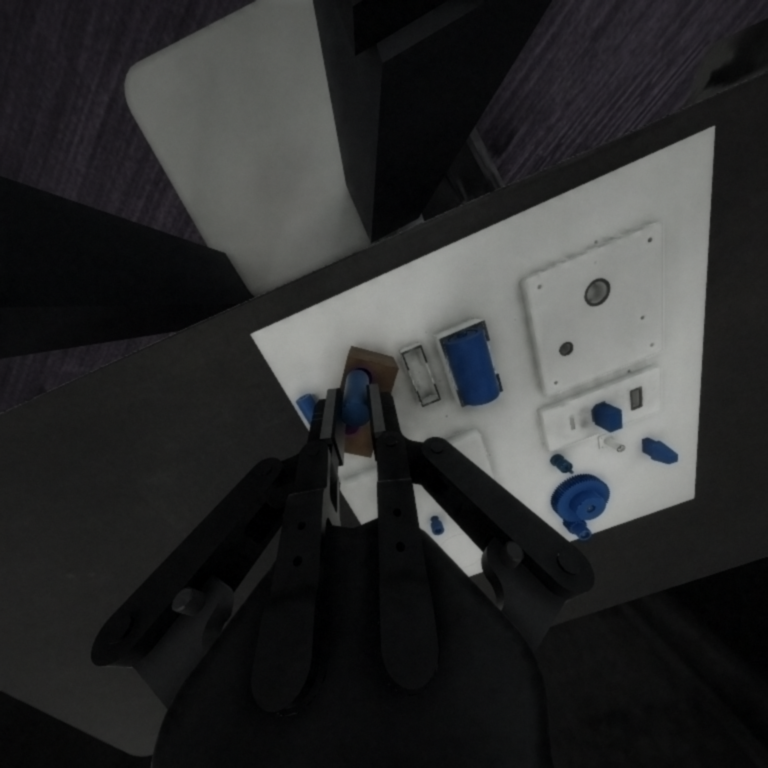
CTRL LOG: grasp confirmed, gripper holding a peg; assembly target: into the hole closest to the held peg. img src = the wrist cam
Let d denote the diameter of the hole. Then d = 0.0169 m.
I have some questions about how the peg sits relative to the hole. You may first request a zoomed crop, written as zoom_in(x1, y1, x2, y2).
zoom_in(310, 320, 410, 420)
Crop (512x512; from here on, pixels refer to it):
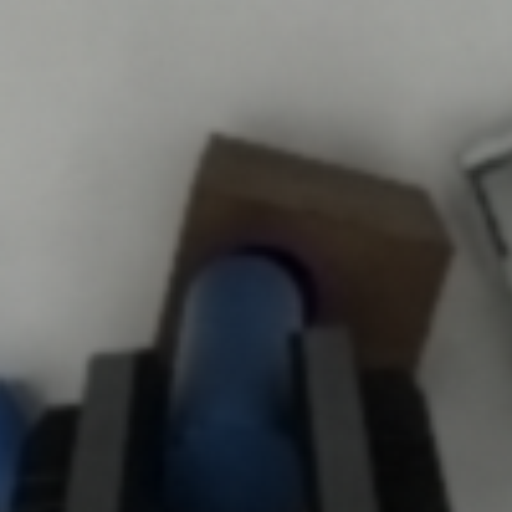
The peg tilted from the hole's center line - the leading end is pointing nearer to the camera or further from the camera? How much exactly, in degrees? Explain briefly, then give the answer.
Leading end at [244, 306]
30 mm back along its center line: [238, 403]
If it were straight, that would be at [234, 384]
The difference has a component of 18.9 px further from the camera
At about 7.82 px/mm, that's 18.9 / 7.82 = 2.4 mm
Its rear end leans asin(2.4 / 30) = 5° that way, so its leading end points nearer to the camera
Answer: 5° nearer
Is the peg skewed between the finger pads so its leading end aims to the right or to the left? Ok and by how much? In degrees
0°
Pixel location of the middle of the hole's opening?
[261, 301]
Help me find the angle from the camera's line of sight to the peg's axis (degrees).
23
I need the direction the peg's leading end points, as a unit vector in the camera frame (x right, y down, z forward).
[-0.08, -0.40, 0.91]
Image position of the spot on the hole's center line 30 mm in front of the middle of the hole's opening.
[255, 376]
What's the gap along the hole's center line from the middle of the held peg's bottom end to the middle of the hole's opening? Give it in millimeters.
4.2 mm
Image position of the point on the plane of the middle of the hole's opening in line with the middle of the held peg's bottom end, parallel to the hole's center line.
[245, 297]
